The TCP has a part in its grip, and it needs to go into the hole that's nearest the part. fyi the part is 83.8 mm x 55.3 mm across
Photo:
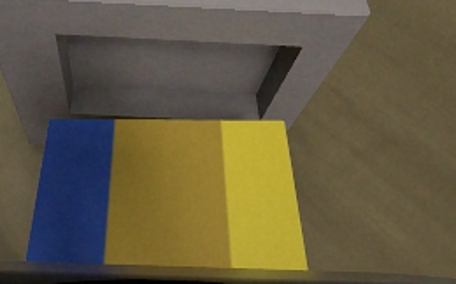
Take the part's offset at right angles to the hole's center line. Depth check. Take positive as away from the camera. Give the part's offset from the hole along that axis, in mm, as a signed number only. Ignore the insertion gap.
+21
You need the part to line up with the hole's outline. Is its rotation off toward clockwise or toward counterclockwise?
It's off toward counterclockwise.
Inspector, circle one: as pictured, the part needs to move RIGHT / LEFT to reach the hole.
Right
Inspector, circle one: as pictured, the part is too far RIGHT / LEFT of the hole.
Left
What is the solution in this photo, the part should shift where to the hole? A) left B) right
B
